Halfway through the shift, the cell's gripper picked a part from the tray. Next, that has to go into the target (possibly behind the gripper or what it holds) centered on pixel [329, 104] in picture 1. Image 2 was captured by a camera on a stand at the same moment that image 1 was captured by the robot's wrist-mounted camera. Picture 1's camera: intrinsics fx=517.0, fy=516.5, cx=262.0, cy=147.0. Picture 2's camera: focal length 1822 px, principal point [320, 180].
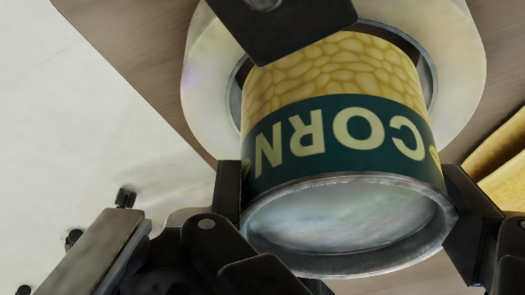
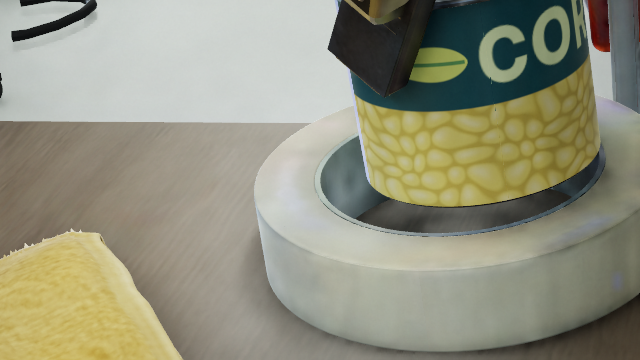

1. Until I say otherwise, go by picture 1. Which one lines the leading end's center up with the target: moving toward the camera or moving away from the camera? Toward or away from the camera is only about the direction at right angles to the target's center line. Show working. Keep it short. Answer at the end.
Picture 1: leading end at [329, 97], target at [329, 104]
Picture 2: leading end at [482, 156], target at [458, 165]
Let g be the gap along the axis, d the offset away from picture 1's camera, and s the offset to the right in picture 1
s ≈ 0.1 mm
In picture 1 it looks -2.7 mm out along the axis: 0.71 g + 0.7 d = -2.7
In picture 2 it looks 6.7 mm across the axis (right is positive): -0.85 d - 0.53 s = 6.7
Solving: g = 4.0 mm, d = -7.9 mm
So: Away
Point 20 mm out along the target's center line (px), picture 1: [334, 144]
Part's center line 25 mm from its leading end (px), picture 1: [334, 152]
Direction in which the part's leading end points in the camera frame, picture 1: [0.00, -0.80, 0.59]
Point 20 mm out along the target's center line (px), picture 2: [451, 99]
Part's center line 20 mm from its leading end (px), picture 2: [472, 88]
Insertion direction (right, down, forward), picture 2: [0.12, 0.89, 0.44]
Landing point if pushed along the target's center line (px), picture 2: [483, 170]
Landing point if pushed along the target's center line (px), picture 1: [328, 89]
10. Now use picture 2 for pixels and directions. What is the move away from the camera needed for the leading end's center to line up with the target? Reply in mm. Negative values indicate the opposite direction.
4.3
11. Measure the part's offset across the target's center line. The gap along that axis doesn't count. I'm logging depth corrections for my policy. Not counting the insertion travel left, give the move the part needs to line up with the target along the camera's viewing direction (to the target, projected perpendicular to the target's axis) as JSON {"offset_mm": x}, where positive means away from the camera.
{"offset_mm": 4.3}
